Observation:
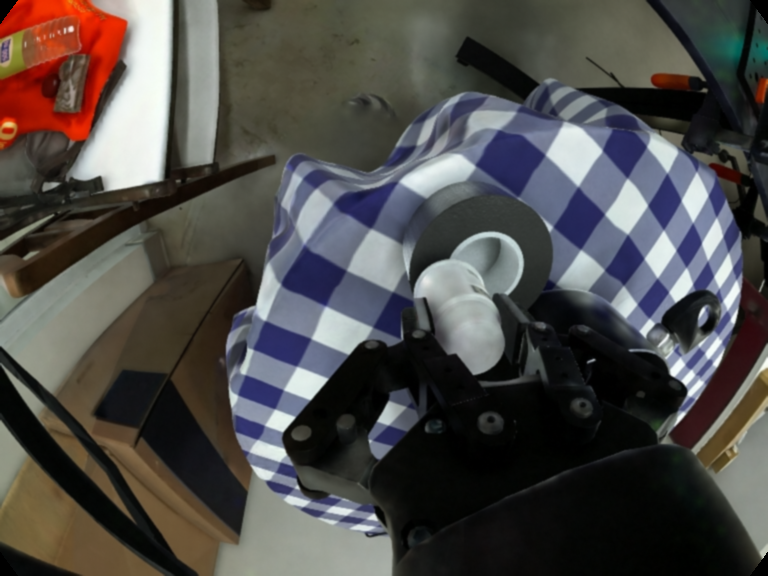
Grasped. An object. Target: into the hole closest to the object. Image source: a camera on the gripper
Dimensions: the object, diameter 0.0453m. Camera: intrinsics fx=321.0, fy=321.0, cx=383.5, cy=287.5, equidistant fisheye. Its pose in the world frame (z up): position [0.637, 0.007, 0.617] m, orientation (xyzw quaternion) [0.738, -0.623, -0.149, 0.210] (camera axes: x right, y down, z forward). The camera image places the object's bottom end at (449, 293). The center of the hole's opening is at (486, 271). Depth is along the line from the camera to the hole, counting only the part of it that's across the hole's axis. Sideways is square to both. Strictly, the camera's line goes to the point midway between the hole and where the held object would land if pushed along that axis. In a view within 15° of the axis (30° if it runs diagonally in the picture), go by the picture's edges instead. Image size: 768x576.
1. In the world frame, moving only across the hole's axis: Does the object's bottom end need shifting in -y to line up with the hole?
yes

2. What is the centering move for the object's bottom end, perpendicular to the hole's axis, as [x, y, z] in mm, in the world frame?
[12.5, -27.3, 0.0]

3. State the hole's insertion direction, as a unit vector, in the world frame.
[0.00, 0.00, -1.00]

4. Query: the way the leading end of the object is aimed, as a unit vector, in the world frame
[-0.16, -0.09, -0.98]

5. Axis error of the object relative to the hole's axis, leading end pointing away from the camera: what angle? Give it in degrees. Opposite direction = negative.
10

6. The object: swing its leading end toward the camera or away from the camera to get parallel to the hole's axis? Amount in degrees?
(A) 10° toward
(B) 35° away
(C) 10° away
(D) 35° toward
A

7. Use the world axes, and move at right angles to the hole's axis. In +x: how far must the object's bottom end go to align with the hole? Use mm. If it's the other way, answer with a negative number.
12.5
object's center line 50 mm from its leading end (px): (466, 329)
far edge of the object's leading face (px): (465, 320)
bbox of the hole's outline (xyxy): [451, 237, 518, 301]
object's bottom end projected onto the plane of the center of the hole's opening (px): (444, 281)
